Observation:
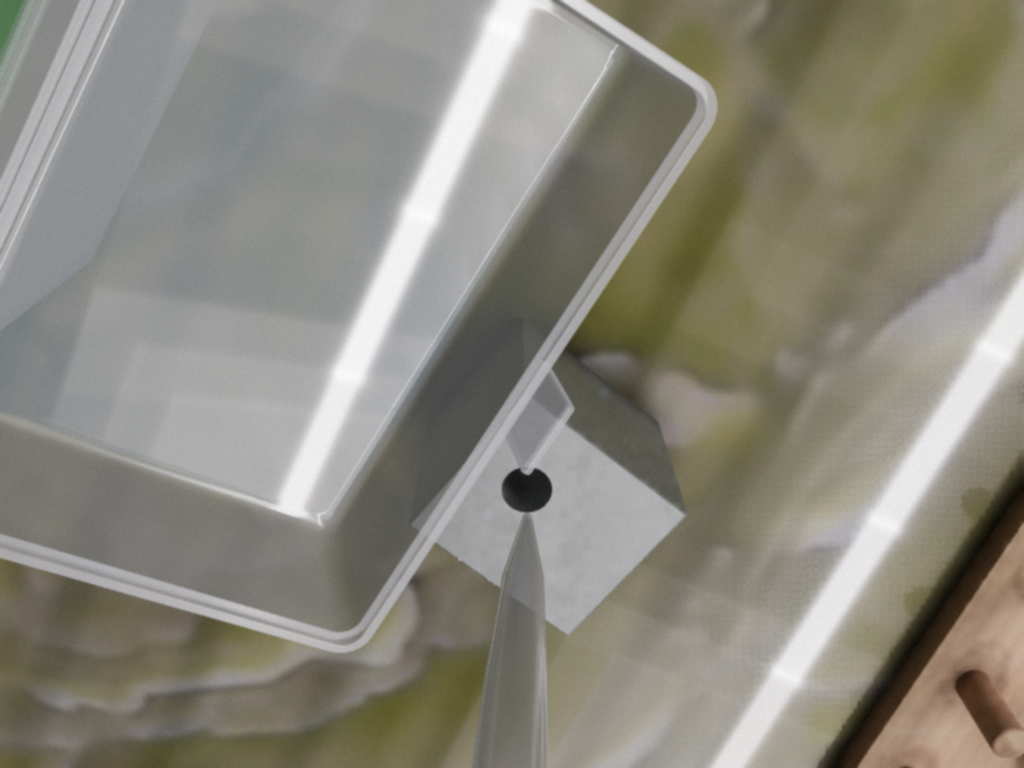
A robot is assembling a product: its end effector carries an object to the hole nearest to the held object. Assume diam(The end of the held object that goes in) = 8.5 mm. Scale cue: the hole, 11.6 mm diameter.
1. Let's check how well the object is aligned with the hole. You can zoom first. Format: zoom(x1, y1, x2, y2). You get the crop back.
zoom(450, 420, 630, 600)
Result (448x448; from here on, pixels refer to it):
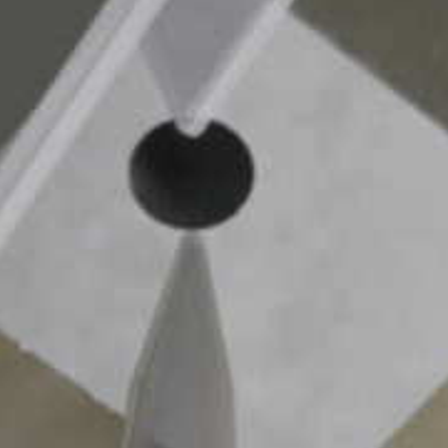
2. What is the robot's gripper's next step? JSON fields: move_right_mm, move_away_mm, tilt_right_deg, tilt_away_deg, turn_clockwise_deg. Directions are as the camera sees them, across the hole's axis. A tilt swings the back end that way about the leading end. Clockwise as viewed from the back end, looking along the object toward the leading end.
{"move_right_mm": 0.1, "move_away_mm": -6.1, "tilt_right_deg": 2, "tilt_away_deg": 8, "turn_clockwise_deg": 0}
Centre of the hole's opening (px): (191, 173)
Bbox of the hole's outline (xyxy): [127, 116, 254, 230]
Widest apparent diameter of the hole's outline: 127 px
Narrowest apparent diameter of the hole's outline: 113 px
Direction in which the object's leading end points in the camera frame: [0.04, -0.23, 0.97]
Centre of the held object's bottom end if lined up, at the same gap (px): (191, 180)
